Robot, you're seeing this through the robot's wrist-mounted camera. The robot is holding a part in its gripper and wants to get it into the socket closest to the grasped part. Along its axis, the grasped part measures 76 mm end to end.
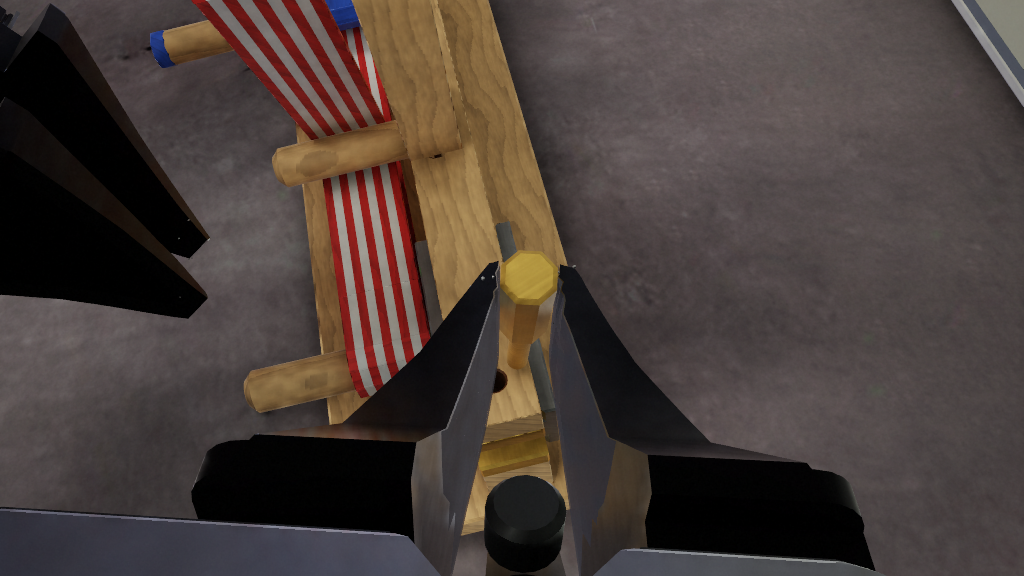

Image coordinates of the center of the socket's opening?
(493, 380)

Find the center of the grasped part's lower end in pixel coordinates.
(516, 360)

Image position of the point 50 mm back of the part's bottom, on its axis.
(524, 311)

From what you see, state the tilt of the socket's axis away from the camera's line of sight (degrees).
25.1 deg

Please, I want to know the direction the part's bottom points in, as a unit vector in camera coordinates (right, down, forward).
[-0.03, 0.30, 0.95]

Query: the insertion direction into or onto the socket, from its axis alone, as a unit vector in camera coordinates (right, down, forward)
[0.09, 0.50, 0.86]

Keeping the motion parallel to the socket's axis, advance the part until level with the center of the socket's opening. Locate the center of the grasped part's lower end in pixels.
(517, 363)

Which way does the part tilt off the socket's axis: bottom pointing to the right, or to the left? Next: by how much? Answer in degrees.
left, 3.9 deg

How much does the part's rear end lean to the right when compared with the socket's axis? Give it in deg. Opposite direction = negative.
3.9

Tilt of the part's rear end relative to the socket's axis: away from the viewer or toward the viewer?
toward

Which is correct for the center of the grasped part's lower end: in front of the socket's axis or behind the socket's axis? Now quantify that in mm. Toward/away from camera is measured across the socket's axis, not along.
behind, 3.6 mm

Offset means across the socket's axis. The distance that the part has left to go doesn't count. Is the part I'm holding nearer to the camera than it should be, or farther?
It's farther than it should be.

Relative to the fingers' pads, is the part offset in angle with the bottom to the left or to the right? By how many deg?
left, 0.5 deg
